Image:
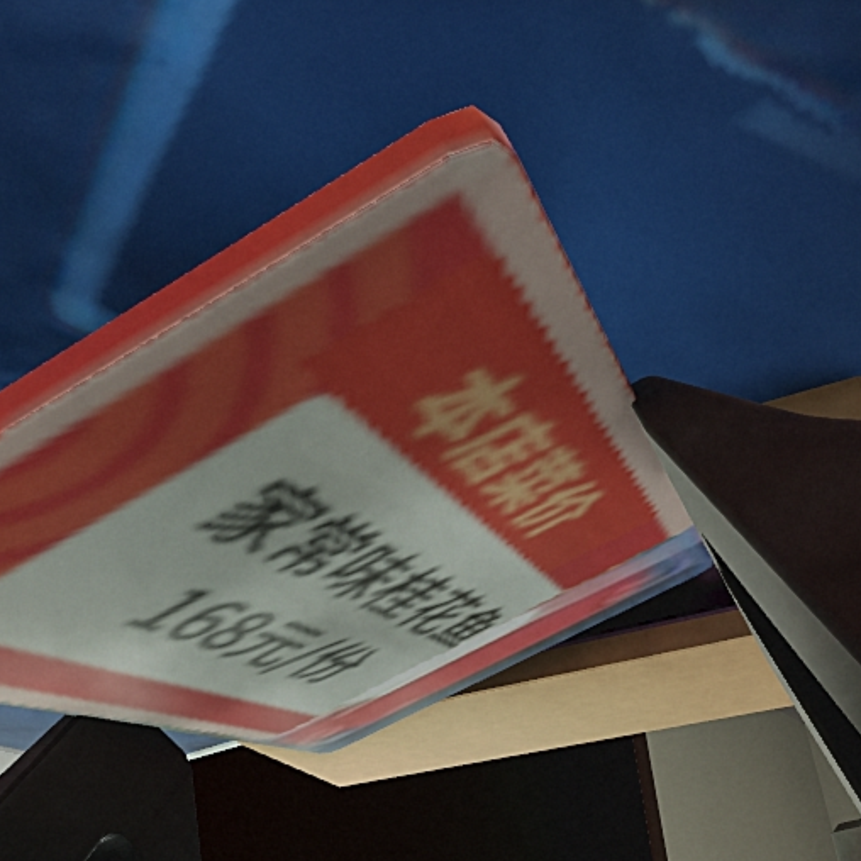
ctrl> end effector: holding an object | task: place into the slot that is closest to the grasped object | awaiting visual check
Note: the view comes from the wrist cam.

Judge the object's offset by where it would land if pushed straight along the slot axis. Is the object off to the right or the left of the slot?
It's off to the right.
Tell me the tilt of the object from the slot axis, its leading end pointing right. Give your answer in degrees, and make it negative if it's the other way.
-2
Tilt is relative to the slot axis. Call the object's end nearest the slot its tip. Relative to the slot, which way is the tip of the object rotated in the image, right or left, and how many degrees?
Left, 2 degrees
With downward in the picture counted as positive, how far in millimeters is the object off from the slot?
+5 mm
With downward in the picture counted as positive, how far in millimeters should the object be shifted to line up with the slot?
-5 mm
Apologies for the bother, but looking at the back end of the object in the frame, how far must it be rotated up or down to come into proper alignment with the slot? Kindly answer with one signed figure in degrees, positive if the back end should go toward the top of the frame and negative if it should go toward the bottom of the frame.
+9°
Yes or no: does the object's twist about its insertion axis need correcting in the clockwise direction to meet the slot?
Yes
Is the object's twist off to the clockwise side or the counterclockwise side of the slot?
counterclockwise
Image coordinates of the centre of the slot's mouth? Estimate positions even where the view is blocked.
[507, 626]
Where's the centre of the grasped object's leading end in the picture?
[509, 654]
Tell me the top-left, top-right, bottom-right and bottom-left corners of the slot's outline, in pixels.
[305, 646], [736, 544], [752, 601], [306, 698]
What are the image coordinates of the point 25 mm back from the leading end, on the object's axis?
[445, 620]
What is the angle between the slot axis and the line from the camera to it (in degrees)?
27
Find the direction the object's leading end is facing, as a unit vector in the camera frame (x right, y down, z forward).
[0.41, 0.36, 0.84]
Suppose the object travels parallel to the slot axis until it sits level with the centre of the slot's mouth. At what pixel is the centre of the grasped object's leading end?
[515, 660]
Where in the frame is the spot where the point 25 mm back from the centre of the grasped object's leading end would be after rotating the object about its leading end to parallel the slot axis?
[438, 589]
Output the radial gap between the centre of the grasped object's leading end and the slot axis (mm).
5
